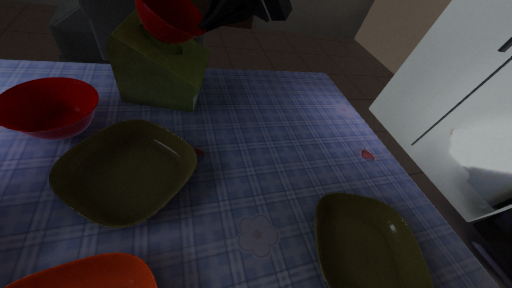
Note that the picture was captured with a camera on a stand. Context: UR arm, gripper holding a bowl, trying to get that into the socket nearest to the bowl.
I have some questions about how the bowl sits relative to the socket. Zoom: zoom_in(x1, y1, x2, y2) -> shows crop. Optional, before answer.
zoom_in(100, 0, 230, 130)
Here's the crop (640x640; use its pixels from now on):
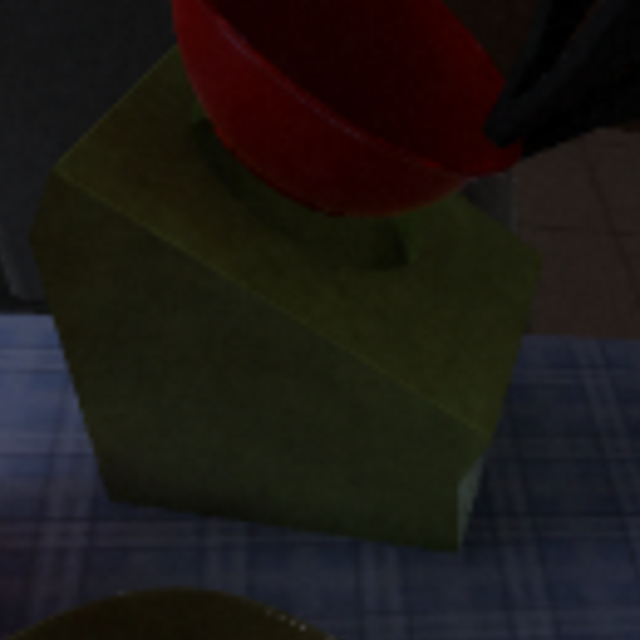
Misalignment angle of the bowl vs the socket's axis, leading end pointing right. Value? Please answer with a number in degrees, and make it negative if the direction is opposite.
-1
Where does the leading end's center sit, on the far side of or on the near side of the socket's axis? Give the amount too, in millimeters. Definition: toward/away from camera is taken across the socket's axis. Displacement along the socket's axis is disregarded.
Can't tell exactly from this view: probably between 21.0 mm to the near side and 8.0 mm to the near side. A closer look or another angle would help.
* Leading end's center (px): (296, 150)
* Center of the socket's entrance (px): (314, 179)
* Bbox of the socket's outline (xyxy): [191, 87, 422, 269]
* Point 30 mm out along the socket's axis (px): (350, 108)
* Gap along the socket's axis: 14.5 mm
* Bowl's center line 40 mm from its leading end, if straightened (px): (347, 46)
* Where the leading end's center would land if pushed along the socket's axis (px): (279, 185)
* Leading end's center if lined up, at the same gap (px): (331, 146)
